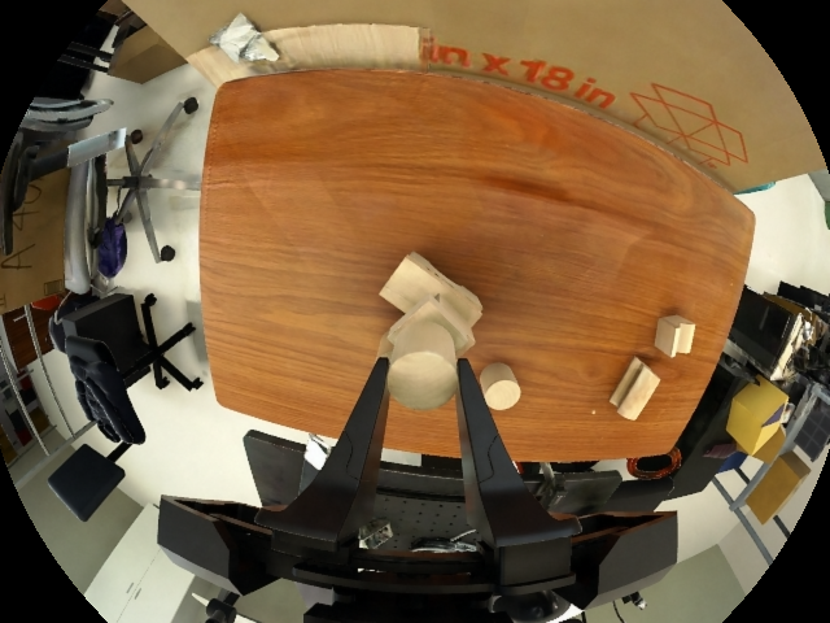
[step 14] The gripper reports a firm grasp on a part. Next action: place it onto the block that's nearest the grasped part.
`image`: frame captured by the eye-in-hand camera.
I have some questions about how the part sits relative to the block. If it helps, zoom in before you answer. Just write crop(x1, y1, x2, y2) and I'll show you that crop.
crop(350, 260, 500, 410)
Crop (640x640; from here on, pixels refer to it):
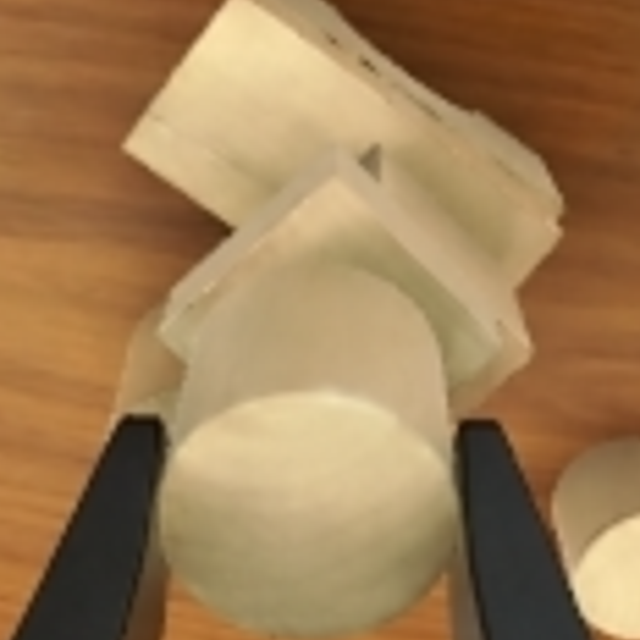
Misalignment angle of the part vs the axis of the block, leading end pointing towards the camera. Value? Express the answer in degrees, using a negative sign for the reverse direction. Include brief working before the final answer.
If it were straight, the part would be seen about 26° from end-on
It's seen about 28° from end-on
Its tail end leans 28 - 26 = 2° further from the camera, so its leading end points nearer to the camera
Answer: +2
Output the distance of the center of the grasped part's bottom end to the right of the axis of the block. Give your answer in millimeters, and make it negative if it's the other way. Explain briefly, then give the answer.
Leading end at [315, 375], block at [330, 344]
Gap along the axis ≈ 2.4 mm
Pushed straight on, it lands at [316, 366]
Its miss has a component of 12.9 px to the left
Scale that way ≈ 8.59 px/mm
Offset = 12.9 / 8.59 = 1.5 mm
Answer: -1.5
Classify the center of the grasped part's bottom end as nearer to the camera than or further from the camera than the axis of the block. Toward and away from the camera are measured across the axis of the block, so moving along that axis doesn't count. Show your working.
Leading end at [315, 375], block at [330, 344]
Gap along the axis ≈ 2.4 mm
Pushed straight on, it lands at [316, 366]
Its miss has a component of 22.8 px further from the camera
Scale that way ≈ 7.8 px/mm
Offset = 22.8 / 7.8 = 2.9 mm
Answer: further
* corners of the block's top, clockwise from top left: [152, 335], [336, 172], [507, 351], [324, 498]
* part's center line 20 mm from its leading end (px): [311, 468]
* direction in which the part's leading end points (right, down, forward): [0.05, -0.36, 0.93]
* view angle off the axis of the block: 24 degrees
